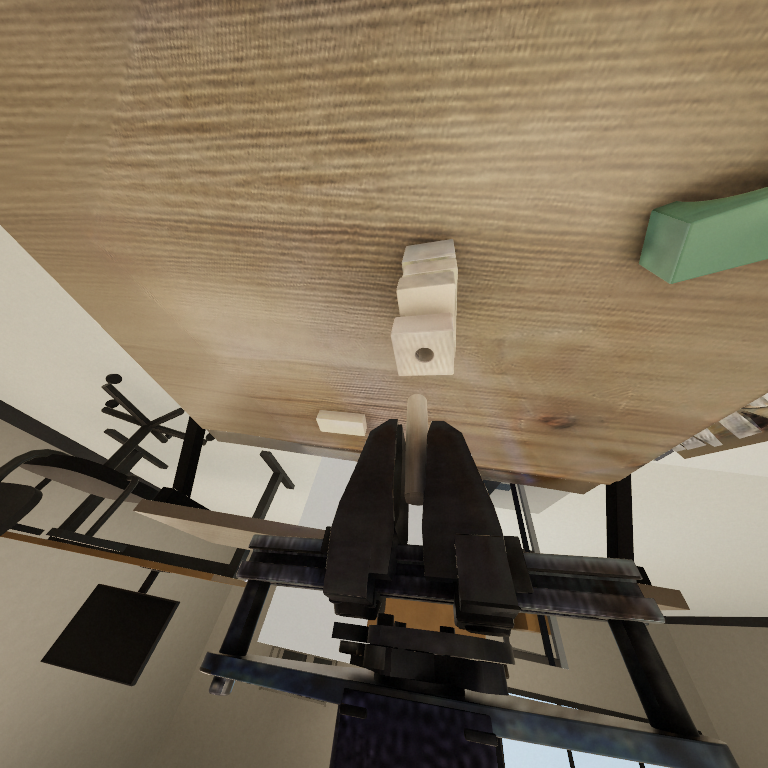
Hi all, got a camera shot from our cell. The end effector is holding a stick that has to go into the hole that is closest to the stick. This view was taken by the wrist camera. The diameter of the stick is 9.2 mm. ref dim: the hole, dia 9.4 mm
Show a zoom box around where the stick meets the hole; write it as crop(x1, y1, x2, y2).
crop(350, 310, 530, 490)
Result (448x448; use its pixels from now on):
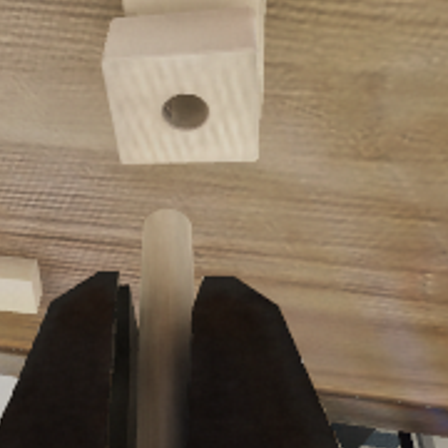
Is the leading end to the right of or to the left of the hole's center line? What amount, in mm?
left, 2 mm
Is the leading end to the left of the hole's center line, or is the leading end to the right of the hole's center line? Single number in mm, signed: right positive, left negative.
-2
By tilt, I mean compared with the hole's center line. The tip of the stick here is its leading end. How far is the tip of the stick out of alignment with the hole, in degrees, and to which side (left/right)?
2.7 degrees, left
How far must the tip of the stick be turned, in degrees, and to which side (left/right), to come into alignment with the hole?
2.7 degrees, right
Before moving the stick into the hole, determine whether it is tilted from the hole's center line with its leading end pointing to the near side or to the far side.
far side
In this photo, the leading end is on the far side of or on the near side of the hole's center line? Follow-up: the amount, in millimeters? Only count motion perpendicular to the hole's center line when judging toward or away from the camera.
far side, 9 mm
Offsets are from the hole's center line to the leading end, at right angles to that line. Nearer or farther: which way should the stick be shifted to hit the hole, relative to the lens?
Nearer
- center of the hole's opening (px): (185, 113)
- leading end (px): (167, 225)
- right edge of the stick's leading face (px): (191, 226)
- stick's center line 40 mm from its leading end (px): (166, 417)
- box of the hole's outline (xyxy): [161, 95, 208, 131]
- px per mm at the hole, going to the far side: 3.7
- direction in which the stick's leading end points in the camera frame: [0.11, -0.63, 0.77]
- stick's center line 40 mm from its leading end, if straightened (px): (152, 431)
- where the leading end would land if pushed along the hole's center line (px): (173, 144)
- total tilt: 7.6°
